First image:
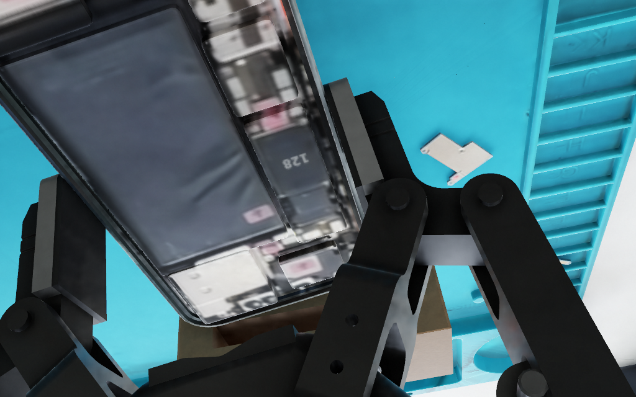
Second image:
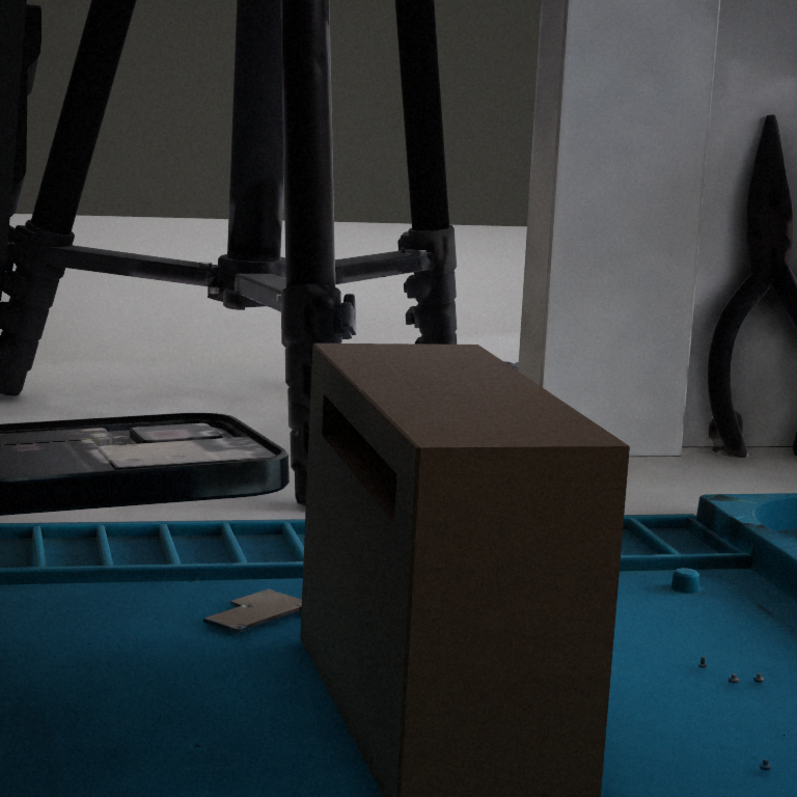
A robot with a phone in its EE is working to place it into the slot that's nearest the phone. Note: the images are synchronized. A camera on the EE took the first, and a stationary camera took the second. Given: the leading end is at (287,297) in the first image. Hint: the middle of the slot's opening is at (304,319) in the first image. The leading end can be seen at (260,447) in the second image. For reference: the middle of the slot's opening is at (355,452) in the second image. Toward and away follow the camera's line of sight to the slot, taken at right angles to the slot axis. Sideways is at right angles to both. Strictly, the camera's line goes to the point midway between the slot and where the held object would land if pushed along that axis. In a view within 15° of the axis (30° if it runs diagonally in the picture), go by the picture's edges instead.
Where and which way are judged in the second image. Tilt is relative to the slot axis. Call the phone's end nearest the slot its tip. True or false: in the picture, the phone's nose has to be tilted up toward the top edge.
False
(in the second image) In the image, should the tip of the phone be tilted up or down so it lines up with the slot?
down
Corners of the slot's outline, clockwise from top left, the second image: (323,393), (397,474), (394,523), (321,435)
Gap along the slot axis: 22 mm
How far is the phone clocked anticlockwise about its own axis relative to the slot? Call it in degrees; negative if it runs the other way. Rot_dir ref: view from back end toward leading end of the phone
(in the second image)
+5
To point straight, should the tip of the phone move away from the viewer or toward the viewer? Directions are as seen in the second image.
toward
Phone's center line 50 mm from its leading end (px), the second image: (28,463)
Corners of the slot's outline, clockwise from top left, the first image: (212,325), (396,291), (401,314), (212,348)
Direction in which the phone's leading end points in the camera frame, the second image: [0.95, -0.06, 0.30]
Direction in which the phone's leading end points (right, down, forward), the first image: [0.26, 0.64, 0.72]
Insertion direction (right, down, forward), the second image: [0.97, 0.00, 0.24]
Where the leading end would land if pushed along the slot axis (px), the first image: (300,325)
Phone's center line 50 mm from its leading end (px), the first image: (239,213)
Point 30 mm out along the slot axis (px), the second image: (221,453)
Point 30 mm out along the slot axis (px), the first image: (287,280)
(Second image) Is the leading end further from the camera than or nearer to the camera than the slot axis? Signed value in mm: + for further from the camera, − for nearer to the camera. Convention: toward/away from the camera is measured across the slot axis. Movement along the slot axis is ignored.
-2
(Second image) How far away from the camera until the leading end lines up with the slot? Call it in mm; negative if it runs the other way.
+2
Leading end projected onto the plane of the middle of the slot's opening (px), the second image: (358,447)
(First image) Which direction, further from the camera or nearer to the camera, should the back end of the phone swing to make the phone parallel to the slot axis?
Nearer
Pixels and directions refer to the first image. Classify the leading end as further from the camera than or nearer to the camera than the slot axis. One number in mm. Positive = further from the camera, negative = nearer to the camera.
-1
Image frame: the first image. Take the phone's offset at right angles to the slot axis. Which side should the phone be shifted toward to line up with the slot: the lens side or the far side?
the far side
